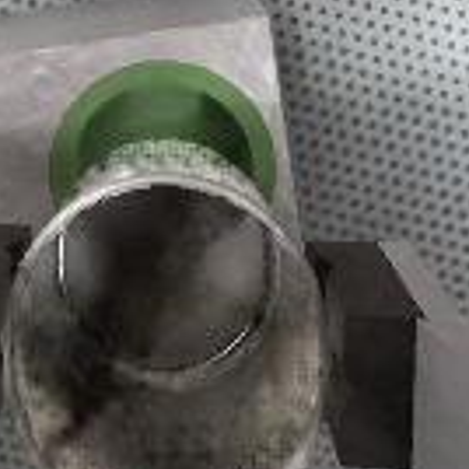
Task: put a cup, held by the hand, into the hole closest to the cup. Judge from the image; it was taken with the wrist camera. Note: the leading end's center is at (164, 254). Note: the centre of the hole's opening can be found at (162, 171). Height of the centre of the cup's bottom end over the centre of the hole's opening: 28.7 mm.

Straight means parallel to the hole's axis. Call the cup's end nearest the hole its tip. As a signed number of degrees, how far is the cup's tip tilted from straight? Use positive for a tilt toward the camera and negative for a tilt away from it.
-12°
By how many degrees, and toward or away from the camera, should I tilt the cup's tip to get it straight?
12 degrees, toward the camera.
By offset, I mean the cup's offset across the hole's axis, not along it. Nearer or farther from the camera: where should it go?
farther
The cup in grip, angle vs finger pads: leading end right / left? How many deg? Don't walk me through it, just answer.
0°
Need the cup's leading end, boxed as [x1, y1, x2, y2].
[52, 137, 276, 378]
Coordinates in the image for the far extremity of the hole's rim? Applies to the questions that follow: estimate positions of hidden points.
(165, 258)
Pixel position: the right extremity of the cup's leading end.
(277, 250)
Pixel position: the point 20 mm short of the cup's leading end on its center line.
(165, 332)
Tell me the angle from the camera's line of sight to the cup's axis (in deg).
26°
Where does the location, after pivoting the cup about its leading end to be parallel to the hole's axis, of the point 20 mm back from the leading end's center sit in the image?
(168, 363)
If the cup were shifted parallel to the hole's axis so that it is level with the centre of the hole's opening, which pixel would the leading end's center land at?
(160, 161)
